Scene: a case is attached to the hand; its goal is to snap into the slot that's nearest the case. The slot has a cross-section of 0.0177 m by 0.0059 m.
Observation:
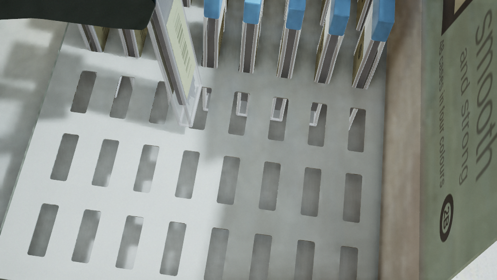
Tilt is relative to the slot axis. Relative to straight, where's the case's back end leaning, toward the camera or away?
It's leaning away from the camera.
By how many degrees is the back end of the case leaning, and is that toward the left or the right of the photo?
7°, toward the left.
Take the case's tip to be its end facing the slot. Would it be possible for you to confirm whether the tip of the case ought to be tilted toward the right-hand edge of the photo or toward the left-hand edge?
It ought to be tilted toward the left-hand edge.
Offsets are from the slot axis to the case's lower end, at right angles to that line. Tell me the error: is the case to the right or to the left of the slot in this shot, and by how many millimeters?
To the left, 3.4 millimeters
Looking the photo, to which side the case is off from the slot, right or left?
Left
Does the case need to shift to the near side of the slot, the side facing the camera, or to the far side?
far
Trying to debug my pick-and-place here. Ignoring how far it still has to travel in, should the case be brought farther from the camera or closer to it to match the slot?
Farther
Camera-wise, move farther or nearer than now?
Farther
